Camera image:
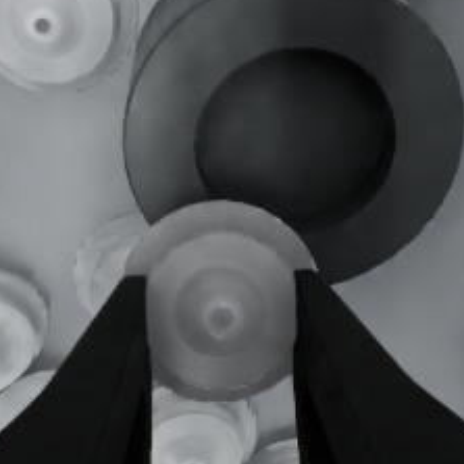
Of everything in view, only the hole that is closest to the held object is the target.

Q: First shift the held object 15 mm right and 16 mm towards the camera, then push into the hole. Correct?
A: No. Tilt the held object's rear end 3° left and 22° away from the camera, pivoting on its leading end. Then make that move, and guide it straight in.
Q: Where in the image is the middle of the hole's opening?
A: [295, 146]
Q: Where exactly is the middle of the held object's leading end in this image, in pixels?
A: [220, 301]
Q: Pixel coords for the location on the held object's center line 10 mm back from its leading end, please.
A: [222, 315]
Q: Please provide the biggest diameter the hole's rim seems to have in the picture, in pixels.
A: 204
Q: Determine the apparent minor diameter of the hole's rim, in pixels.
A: 186
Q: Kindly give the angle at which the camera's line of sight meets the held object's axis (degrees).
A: 11
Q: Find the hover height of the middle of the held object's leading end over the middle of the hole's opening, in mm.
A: 13
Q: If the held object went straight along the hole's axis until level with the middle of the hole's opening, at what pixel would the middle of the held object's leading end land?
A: [216, 256]
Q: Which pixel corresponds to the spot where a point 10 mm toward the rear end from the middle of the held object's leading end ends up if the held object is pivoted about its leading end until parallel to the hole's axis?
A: [223, 342]
